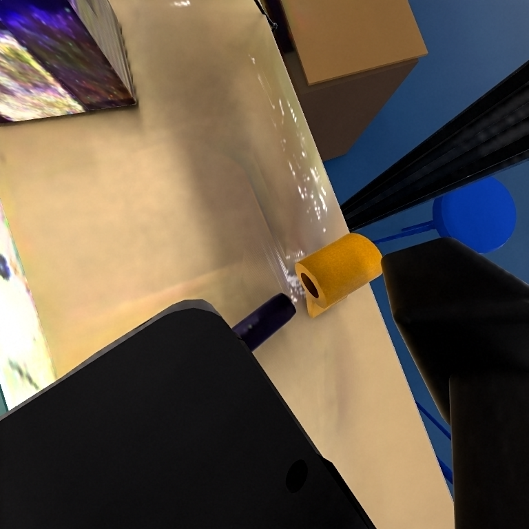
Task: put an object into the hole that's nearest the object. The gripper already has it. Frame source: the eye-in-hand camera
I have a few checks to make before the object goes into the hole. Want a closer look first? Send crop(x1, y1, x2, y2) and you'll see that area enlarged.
crop(210, 230, 350, 370)
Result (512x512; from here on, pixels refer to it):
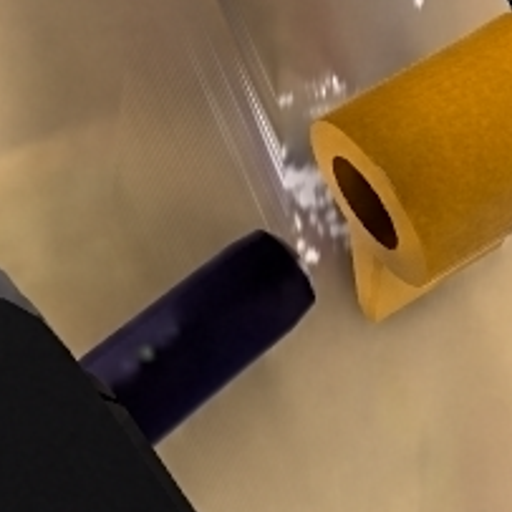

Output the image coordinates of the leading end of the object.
x=293, y=260

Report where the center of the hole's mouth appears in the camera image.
x=363, y=202

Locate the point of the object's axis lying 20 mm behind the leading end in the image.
x=221, y=315

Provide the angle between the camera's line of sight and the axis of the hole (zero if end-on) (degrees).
74

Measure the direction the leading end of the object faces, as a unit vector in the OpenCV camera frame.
[0.81, -0.53, 0.27]

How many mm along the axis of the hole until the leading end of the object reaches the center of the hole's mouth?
20.9 mm

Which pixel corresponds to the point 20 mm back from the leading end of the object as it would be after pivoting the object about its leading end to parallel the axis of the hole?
x=214, y=306

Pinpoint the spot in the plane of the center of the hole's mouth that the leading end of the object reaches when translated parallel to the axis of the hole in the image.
x=372, y=213

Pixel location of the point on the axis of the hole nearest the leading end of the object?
x=285, y=248

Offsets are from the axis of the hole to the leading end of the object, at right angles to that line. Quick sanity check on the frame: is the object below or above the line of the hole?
Below

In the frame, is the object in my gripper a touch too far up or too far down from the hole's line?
down

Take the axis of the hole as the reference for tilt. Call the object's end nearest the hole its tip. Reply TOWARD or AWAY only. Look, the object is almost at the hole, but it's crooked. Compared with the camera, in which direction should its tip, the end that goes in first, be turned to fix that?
TOWARD

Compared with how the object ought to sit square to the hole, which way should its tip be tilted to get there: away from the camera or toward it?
Toward it

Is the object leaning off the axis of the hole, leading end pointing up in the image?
yes

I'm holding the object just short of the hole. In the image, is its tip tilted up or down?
Up
